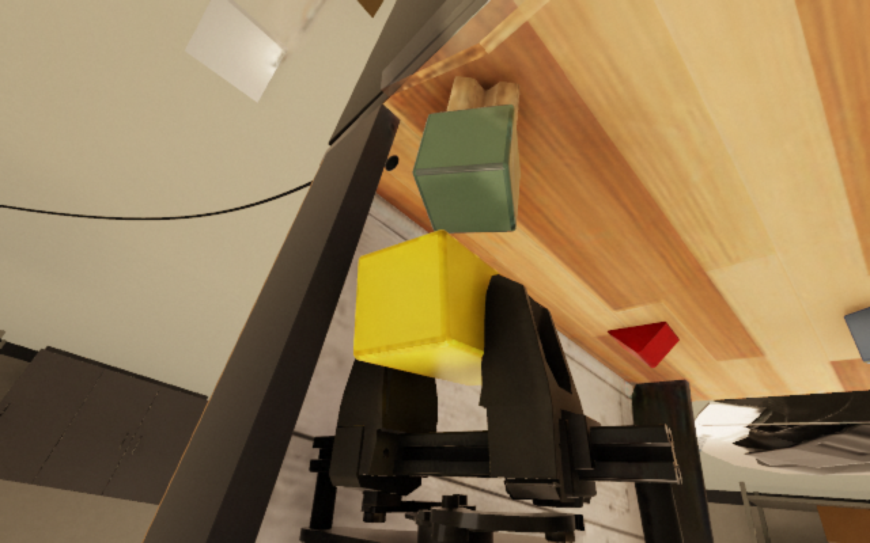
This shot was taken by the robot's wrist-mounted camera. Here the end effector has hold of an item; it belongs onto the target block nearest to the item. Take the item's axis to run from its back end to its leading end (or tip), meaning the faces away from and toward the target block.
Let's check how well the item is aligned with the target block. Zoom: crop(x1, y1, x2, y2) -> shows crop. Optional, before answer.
crop(320, 160, 620, 460)
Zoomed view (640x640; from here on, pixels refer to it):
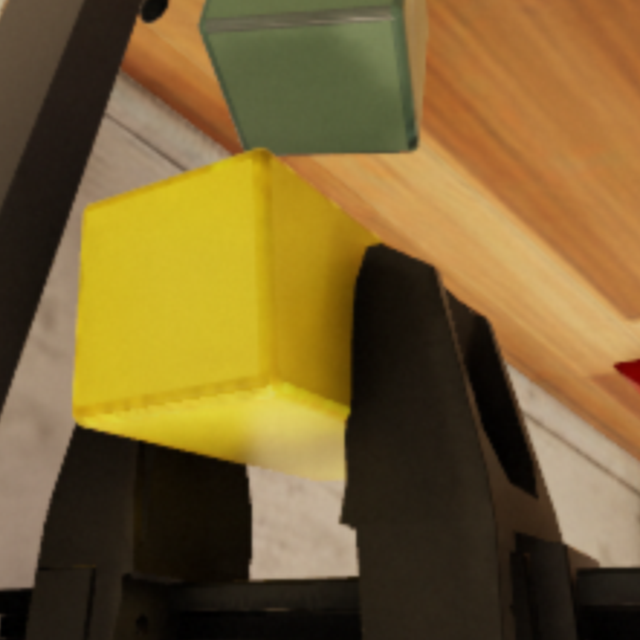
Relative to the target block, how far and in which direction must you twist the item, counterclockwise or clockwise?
Twist it 19° clockwise.
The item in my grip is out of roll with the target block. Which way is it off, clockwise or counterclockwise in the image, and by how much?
Counterclockwise, by 19°.
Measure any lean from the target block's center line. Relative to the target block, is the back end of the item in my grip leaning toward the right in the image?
Yes
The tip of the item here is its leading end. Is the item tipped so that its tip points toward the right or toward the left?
Its tip points toward the left.
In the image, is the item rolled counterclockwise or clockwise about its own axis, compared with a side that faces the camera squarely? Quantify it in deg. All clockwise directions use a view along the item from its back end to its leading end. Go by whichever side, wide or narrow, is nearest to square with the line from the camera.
counterclockwise, 29°
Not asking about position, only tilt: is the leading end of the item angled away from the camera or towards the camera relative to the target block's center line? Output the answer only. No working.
towards
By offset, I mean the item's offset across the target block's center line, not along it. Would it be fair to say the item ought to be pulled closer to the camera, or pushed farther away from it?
pulled
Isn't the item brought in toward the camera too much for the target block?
No
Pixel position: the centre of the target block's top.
(312, 95)
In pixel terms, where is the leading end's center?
(292, 252)
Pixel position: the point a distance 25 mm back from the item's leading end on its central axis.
(298, 421)
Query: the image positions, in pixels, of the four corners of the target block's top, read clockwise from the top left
(192, 24), (403, 11), (417, 157), (240, 159)
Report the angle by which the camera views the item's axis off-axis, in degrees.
67°
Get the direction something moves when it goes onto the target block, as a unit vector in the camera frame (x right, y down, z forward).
[0.17, -0.83, 0.54]
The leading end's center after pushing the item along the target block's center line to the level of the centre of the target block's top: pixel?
(309, 147)
